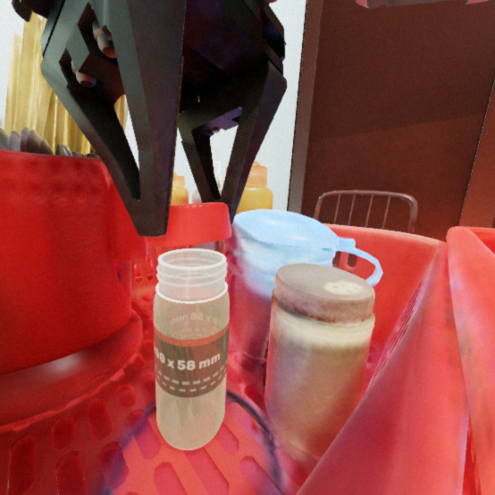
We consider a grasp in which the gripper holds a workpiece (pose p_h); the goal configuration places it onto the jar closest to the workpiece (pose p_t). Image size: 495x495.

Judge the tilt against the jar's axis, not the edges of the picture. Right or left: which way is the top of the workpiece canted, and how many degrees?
Left, 6 degrees
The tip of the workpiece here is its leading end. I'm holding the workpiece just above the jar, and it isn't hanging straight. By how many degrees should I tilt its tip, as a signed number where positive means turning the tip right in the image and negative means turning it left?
-6°
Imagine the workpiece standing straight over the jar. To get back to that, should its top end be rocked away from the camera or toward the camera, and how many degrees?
Toward the camera, 6 degrees.
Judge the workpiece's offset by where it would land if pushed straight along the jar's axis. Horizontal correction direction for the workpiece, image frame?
right
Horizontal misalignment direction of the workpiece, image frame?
left
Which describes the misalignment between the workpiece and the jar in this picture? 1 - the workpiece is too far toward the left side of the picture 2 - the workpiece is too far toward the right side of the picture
1
